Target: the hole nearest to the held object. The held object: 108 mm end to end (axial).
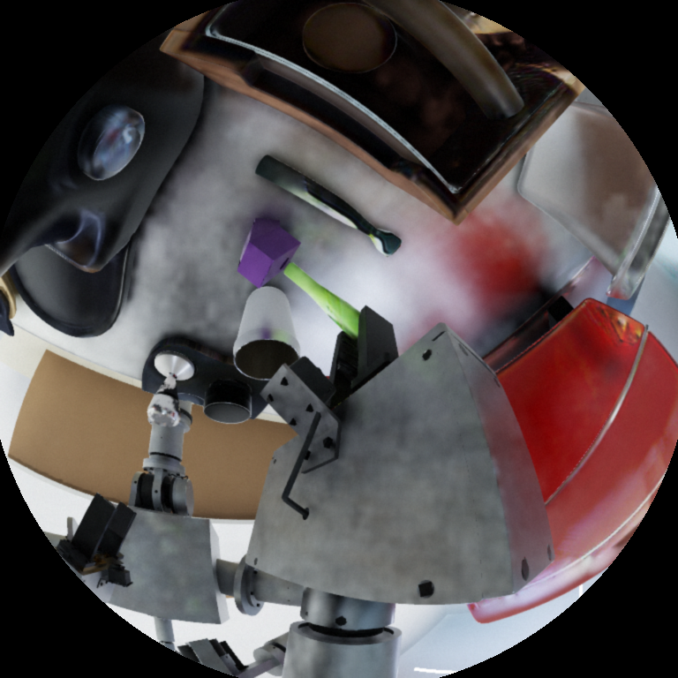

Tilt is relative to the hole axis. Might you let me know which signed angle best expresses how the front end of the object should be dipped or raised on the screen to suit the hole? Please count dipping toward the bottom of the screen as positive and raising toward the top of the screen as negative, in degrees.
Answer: +2°
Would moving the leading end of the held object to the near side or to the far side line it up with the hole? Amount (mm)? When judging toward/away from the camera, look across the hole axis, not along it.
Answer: Hard to tell from this view: somewhere between 13.0 mm to the near side and 3.0 mm to the far side. A closer look or another angle would help.
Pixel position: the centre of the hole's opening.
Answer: (284, 263)
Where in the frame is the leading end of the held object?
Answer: (286, 266)
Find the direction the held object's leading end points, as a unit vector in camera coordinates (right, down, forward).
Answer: [-0.76, -0.64, -0.16]
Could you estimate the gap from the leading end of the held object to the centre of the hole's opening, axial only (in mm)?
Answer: 2.3 mm
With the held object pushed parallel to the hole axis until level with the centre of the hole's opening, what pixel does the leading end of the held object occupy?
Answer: (284, 264)
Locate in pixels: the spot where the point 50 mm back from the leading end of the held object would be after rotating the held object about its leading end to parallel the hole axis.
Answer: (336, 305)
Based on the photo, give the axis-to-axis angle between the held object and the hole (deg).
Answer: 2°
